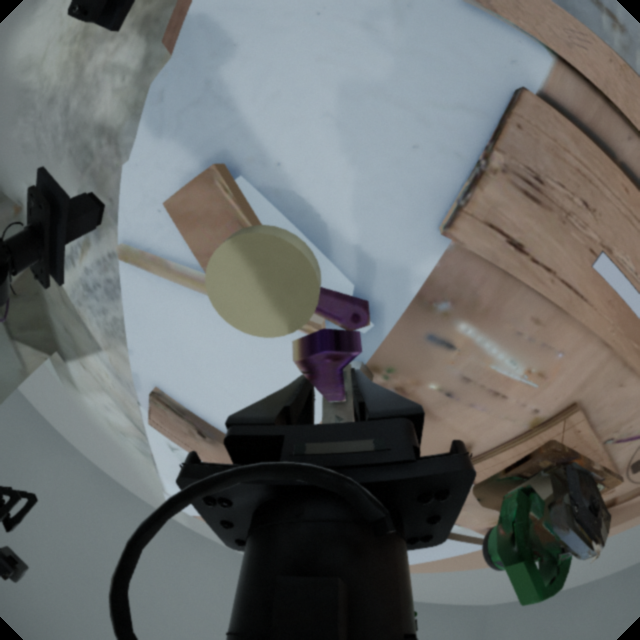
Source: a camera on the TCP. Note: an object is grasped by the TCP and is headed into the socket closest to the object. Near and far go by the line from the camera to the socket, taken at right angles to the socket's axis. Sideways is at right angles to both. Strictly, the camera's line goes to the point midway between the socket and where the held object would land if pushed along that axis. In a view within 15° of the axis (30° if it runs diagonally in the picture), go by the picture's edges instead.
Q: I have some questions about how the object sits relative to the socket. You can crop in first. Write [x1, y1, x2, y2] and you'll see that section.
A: [280, 330, 380, 430]
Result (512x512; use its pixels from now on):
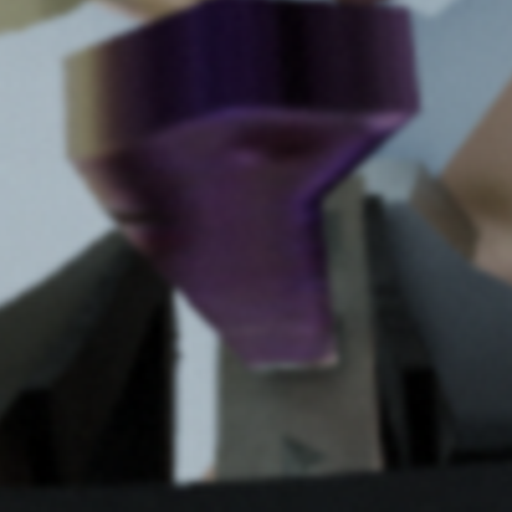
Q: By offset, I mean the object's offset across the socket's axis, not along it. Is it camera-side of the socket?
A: Yes.
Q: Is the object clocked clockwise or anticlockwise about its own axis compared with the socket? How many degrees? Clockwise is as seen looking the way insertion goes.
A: 1.7° anticlockwise
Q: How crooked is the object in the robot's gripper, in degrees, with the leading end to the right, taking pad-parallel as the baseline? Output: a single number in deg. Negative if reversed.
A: +0.6
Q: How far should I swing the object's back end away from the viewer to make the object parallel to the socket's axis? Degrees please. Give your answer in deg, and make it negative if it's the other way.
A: +12.9
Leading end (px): (292, 340)
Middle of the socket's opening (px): (296, 345)
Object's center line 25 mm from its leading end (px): (279, 311)
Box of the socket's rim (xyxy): [248, 313, 344, 376]
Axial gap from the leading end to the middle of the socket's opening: 0.0060 m
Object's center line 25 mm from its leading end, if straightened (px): (264, 278)
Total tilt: 12.9°
